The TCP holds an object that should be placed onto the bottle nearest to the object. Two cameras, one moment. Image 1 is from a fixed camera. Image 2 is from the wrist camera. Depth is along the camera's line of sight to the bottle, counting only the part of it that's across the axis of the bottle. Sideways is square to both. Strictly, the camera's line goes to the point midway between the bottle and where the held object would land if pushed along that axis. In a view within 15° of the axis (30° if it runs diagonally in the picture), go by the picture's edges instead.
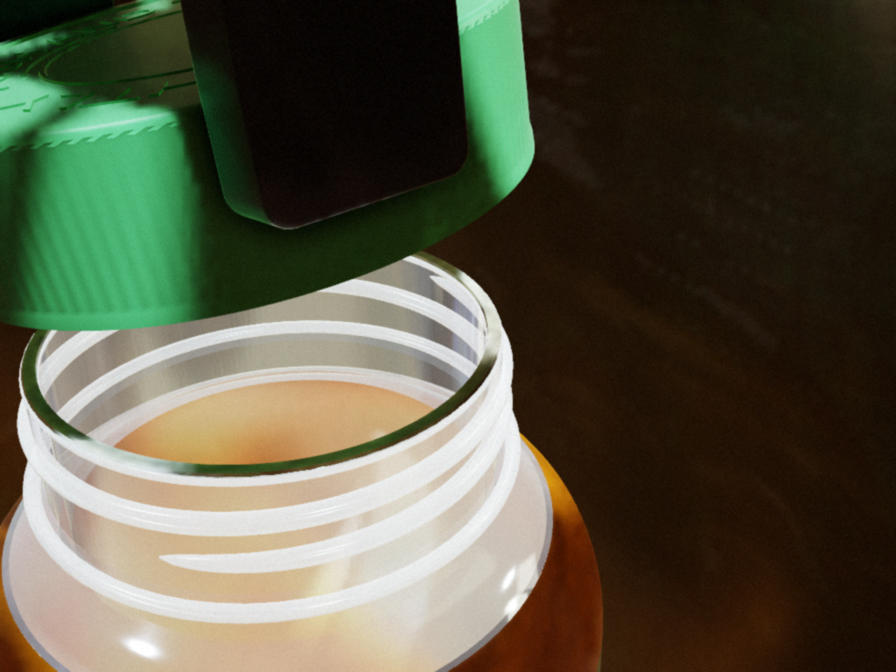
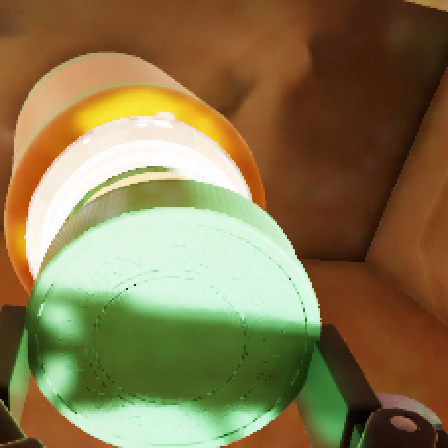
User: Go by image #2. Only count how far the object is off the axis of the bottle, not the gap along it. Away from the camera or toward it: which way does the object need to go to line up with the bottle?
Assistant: toward

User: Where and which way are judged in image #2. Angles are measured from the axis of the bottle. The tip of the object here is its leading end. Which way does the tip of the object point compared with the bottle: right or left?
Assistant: Right

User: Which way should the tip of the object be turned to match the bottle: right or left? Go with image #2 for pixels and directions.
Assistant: Left

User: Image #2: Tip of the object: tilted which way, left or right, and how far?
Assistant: 9° to the right

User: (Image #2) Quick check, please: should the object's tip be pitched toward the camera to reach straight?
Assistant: No
